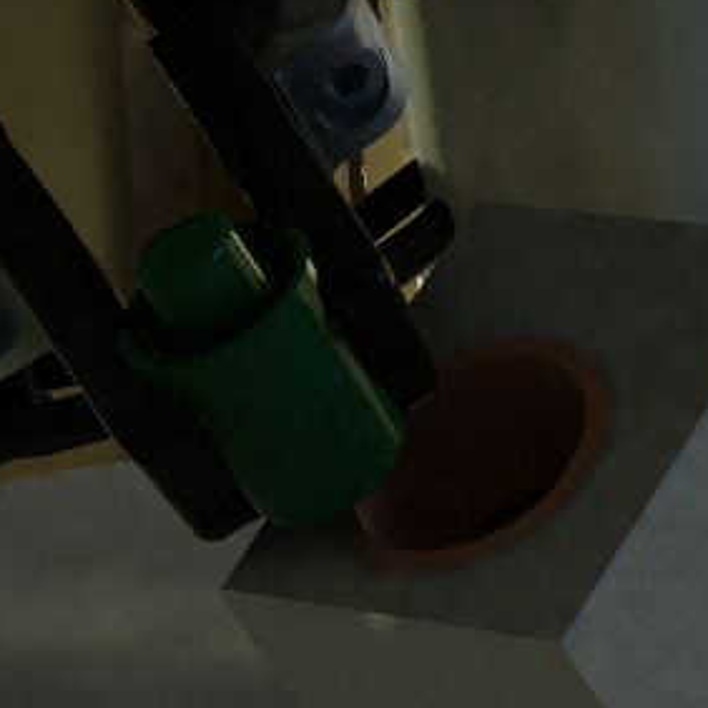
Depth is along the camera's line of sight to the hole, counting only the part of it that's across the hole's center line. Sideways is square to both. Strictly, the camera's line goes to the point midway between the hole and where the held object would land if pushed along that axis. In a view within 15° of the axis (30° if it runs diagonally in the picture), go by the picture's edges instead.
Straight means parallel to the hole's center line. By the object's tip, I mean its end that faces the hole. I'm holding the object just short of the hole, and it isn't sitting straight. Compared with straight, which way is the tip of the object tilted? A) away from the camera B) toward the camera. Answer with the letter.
B
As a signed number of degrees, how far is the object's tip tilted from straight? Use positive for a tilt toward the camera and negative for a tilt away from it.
+4°
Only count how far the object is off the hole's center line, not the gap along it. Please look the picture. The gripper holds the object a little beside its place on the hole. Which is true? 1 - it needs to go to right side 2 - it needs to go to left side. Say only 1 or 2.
1
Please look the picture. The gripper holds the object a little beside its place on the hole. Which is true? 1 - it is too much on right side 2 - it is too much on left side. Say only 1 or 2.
2
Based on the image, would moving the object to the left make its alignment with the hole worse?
Yes
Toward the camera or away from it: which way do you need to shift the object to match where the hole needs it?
Toward
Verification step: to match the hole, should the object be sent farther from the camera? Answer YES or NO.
NO
